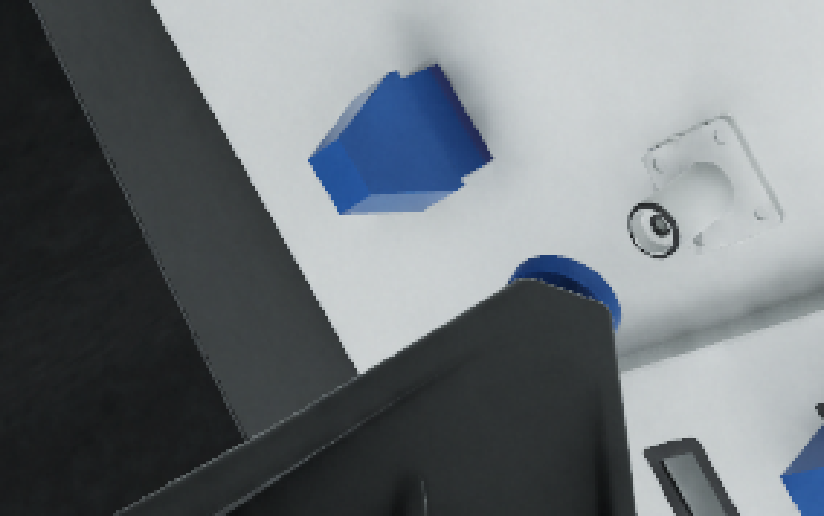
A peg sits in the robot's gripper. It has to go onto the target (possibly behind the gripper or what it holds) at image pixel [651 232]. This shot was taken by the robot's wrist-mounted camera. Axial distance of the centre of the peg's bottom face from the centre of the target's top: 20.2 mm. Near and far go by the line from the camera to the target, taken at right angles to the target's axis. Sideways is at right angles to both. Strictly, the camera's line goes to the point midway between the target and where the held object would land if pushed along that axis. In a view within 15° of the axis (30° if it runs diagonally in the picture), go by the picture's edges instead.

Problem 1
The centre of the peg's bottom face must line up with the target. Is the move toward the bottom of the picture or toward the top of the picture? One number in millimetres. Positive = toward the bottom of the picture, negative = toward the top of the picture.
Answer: -0.4

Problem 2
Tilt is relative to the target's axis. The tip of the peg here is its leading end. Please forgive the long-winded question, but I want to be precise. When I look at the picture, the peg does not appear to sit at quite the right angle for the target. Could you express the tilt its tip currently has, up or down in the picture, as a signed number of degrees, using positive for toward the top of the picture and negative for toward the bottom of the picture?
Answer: +18°

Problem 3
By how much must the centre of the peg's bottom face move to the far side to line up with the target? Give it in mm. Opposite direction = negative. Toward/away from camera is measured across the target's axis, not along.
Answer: 0.2

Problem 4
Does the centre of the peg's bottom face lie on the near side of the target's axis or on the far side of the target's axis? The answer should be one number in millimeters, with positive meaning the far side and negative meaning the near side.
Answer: -0.2
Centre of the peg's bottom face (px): (566, 298)
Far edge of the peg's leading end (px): (533, 324)
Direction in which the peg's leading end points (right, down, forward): [0.31, -0.54, 0.79]
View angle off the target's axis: 42 degrees
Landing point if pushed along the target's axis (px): (654, 233)
